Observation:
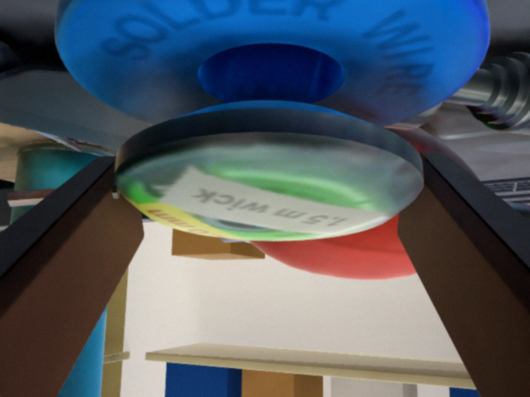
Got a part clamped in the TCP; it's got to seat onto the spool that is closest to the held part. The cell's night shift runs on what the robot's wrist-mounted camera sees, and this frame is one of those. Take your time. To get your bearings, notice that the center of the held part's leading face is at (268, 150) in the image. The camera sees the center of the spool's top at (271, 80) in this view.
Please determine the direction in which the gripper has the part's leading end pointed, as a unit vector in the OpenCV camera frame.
[0.02, -0.95, 0.30]

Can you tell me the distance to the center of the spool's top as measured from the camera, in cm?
6.9 cm

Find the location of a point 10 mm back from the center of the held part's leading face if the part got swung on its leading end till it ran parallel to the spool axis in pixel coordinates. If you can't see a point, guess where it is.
(268, 209)

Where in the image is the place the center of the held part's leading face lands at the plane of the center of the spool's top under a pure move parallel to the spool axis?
(269, 115)

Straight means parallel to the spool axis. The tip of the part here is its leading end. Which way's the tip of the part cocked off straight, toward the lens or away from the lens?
Away

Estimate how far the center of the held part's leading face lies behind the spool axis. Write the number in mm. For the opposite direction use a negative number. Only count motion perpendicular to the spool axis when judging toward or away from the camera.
13.3
